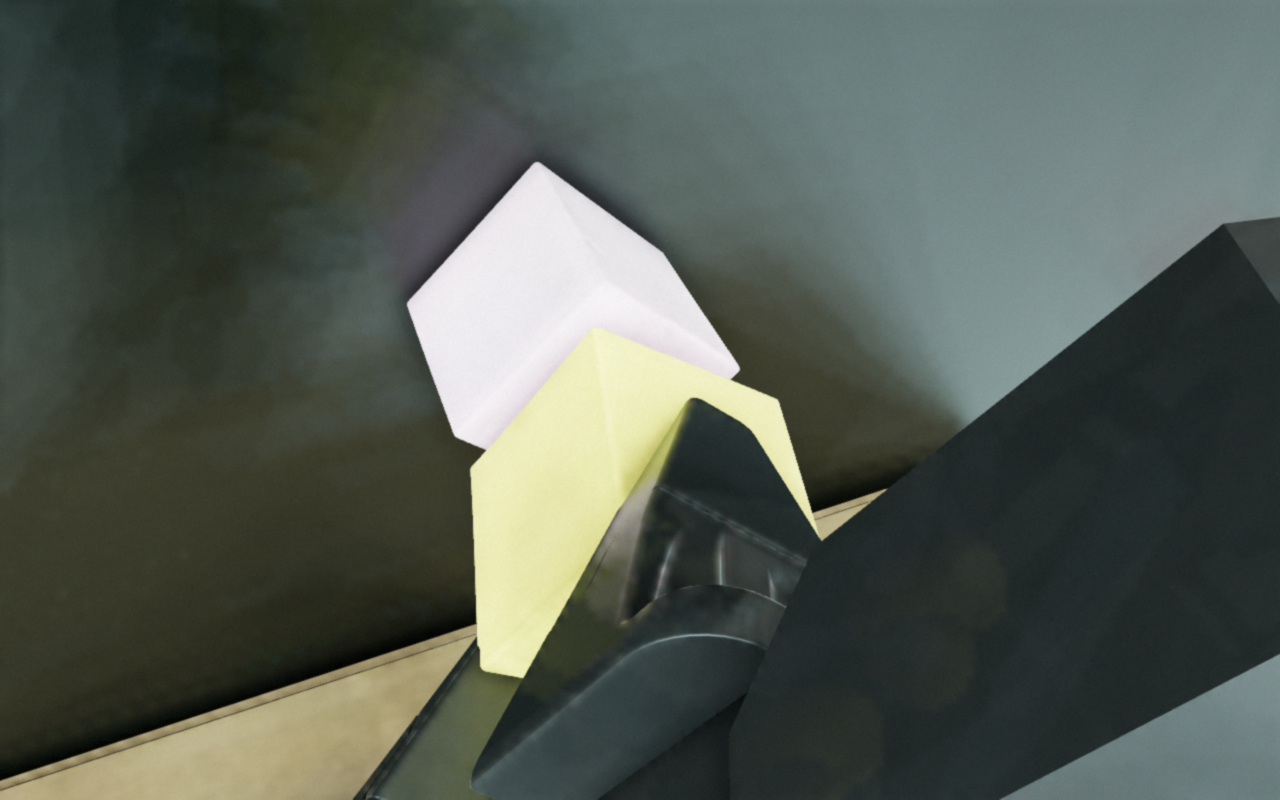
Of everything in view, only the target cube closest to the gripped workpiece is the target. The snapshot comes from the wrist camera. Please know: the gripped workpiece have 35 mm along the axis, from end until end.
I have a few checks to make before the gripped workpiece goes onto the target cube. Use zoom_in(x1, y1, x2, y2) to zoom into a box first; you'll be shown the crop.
zoom_in(340, 110, 870, 640)
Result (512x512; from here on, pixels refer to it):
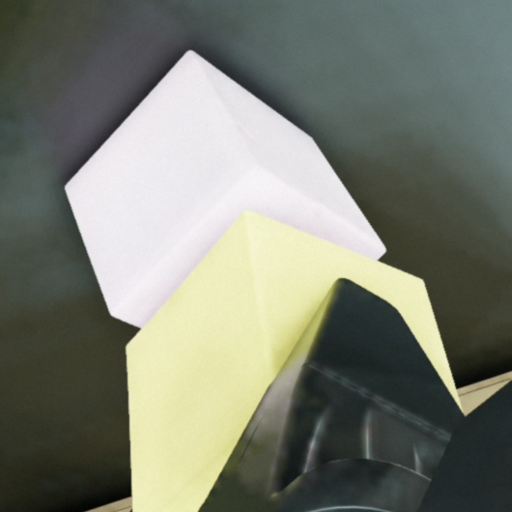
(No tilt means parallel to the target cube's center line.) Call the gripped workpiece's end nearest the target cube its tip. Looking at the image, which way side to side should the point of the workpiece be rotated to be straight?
Left
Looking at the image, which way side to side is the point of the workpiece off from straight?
Right
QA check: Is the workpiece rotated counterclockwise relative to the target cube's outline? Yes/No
Yes
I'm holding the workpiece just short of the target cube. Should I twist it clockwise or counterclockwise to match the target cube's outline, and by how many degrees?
Clockwise, 12.6 degrees.
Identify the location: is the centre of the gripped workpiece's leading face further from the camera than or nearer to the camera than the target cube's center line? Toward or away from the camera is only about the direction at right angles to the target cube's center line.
nearer
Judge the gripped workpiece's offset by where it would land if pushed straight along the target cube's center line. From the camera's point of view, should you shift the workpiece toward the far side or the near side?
The far side
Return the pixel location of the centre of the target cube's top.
(254, 283)
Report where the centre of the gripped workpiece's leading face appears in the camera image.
(273, 311)
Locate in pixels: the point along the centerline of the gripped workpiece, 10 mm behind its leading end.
(281, 360)
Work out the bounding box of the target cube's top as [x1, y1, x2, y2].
[107, 163, 390, 380]
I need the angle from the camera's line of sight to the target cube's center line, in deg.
48.0°
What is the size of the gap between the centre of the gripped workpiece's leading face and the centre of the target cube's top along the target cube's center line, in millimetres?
8.8 mm
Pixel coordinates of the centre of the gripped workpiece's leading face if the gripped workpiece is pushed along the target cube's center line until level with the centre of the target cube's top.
(254, 274)
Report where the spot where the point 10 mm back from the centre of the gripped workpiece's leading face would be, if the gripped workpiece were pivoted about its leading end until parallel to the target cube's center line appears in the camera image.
(296, 355)
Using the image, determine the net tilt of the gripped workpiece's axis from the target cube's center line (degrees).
13.5°
